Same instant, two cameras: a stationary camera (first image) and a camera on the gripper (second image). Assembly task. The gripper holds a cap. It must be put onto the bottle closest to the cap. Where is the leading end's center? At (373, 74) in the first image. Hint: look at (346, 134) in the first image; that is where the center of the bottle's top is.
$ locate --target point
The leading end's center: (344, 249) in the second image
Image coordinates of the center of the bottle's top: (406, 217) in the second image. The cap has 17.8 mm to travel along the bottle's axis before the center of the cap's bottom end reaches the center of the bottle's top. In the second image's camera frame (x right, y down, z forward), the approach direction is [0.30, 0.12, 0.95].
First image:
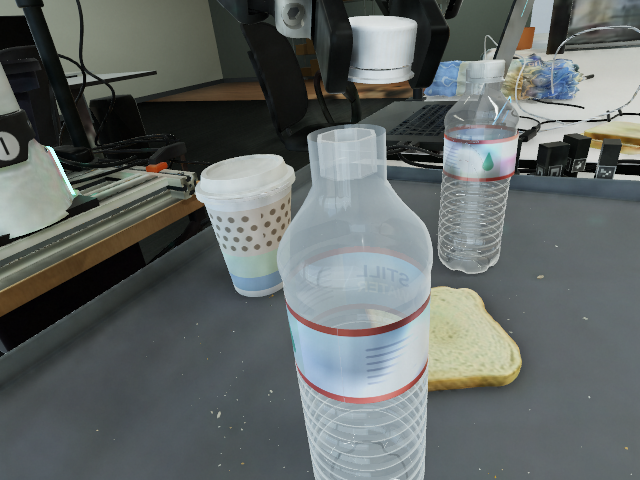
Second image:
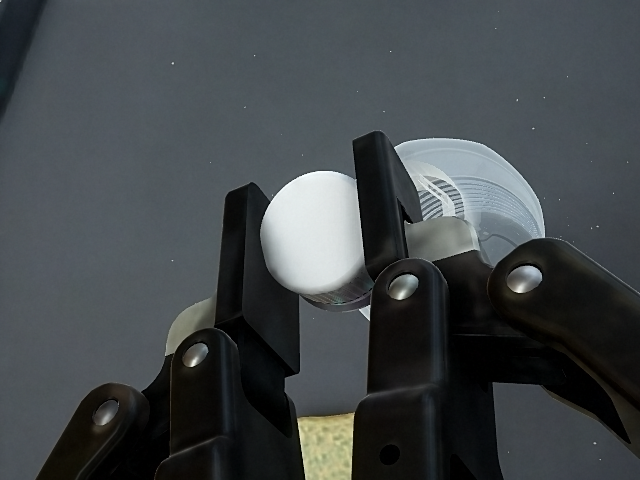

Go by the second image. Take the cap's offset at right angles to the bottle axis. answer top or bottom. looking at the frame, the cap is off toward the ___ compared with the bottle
bottom
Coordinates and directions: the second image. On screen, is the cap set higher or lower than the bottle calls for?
lower
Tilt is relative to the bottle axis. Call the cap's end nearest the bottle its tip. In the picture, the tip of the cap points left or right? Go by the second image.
right
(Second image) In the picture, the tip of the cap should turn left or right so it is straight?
left
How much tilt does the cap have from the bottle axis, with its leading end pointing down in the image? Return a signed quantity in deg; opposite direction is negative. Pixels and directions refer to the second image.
+7
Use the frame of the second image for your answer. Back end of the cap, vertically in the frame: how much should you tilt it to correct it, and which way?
7°, down
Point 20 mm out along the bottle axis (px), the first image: (342, 73)
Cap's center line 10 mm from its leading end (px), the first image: (376, 42)
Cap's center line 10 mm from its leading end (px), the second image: (327, 238)
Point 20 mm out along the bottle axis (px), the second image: (388, 202)
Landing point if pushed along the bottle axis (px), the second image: (364, 258)
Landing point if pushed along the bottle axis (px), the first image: (375, 126)
